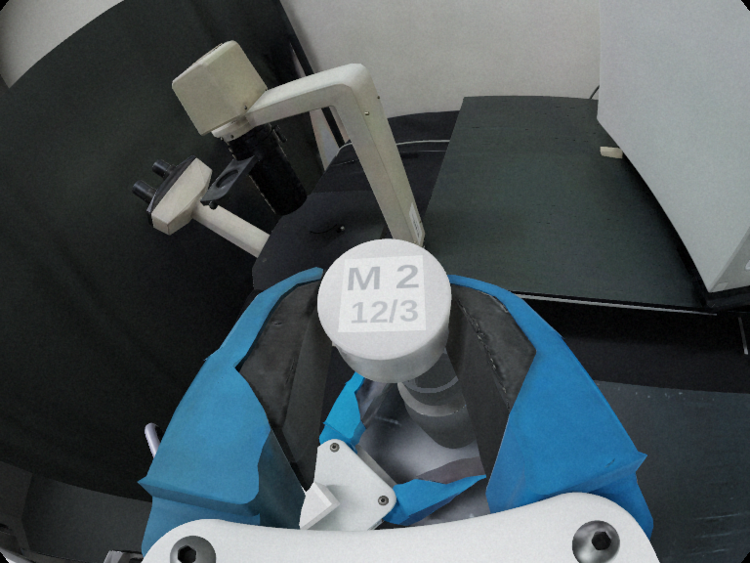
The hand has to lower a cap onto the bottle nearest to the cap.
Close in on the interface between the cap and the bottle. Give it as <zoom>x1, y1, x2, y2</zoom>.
<zoom>320, 250, 530, 460</zoom>
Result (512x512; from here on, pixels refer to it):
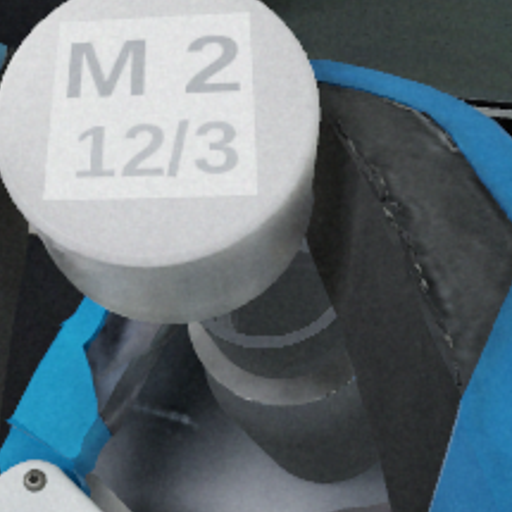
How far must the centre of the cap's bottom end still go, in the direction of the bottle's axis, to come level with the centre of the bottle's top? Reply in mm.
37 mm
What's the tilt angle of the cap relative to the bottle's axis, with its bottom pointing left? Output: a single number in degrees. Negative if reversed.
6
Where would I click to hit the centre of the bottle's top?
[269, 259]
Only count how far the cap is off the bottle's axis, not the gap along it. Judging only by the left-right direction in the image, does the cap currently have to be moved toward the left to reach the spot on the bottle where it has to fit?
No
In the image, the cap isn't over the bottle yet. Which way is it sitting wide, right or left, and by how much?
Left, 9 mm
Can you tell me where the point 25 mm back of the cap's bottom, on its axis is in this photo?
[153, 110]
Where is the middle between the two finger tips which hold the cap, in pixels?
[168, 117]
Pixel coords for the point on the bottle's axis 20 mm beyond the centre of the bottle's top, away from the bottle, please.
[251, 214]
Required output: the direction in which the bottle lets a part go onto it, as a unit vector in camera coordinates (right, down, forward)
[0.30, 0.58, 0.76]
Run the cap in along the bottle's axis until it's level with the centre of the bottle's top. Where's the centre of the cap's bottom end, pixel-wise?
[222, 275]
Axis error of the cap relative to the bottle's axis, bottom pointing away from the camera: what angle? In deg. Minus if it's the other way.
9
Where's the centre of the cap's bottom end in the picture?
[173, 187]
